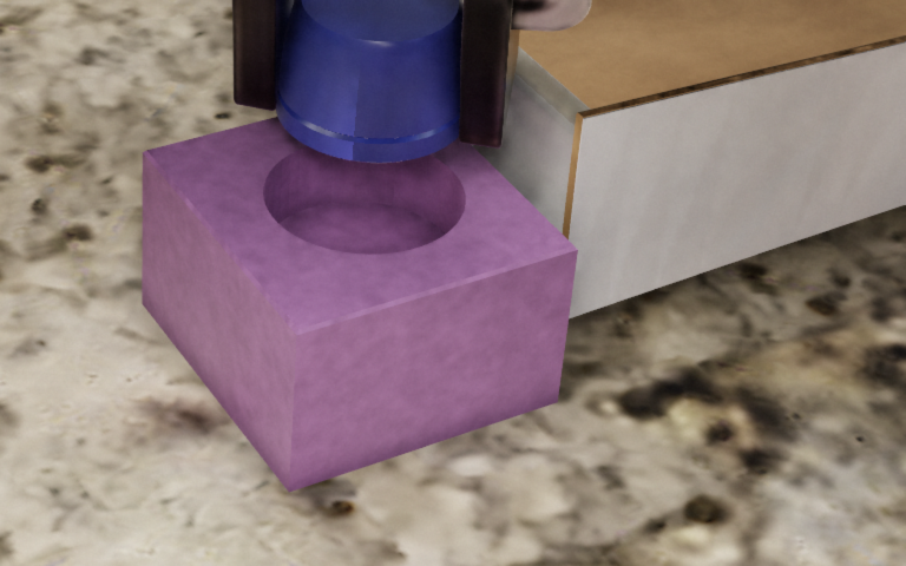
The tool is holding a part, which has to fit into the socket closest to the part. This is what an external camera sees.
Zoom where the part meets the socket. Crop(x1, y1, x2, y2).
crop(170, 0, 590, 420)
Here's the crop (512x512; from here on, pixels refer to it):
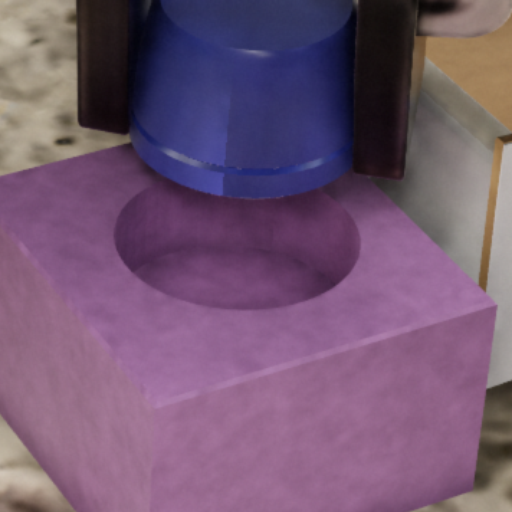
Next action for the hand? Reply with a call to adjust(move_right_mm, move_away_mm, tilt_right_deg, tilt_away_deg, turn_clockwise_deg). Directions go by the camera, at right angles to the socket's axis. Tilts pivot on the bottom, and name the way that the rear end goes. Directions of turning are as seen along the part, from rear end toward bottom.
adjust(-0.3, -12.6, 0, 1, 0)
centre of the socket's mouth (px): x=237, y=237
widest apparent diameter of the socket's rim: 247 px
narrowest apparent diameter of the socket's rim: 140 px
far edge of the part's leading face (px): x=250, y=73
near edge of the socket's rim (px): x=232, y=310
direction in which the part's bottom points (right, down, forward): [-0.07, 0.79, 0.61]
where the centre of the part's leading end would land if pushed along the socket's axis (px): x=243, y=184
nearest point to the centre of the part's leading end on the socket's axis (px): x=240, y=189
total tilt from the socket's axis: 1°
